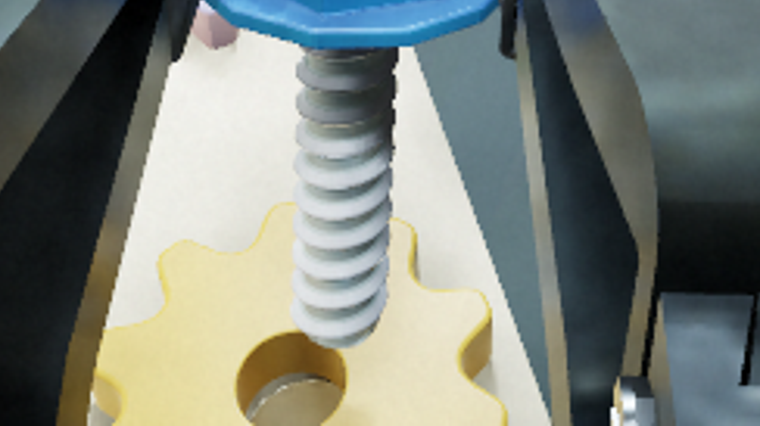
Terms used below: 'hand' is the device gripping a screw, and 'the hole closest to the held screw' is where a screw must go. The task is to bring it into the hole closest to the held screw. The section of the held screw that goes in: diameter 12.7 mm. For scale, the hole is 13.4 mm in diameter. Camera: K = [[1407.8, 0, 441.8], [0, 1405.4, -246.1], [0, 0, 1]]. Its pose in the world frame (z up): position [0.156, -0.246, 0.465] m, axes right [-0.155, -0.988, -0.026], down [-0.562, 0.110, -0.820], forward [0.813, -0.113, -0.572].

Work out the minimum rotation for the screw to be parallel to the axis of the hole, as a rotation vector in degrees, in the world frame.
[-7, -15, 0]
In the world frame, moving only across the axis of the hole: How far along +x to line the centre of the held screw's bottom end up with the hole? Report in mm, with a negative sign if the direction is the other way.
0.6
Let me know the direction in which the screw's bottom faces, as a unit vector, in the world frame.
[-0.26, 0.12, -0.96]
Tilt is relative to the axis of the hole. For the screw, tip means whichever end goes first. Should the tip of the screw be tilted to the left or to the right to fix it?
The tip should be tilted to the right.
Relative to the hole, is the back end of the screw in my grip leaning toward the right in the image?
Yes
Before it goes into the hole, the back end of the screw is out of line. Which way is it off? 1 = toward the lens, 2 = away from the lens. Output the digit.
2
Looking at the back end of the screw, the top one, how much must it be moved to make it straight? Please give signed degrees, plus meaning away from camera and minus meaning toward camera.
-15°
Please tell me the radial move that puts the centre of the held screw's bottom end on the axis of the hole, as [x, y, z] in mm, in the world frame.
[0.6, 6.7, 0.0]
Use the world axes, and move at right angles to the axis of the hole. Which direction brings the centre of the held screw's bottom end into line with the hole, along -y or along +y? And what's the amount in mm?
6.7 mm +y
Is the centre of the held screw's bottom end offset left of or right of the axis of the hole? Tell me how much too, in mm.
6.7 mm right
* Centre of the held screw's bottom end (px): (338, 316)
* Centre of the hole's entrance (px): (290, 381)
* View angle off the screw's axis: 49 deg
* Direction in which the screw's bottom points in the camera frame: [-0.05, 0.94, 0.33]
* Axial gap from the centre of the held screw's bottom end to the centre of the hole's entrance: 12.7 mm
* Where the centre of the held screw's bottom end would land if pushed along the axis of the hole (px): (345, 377)
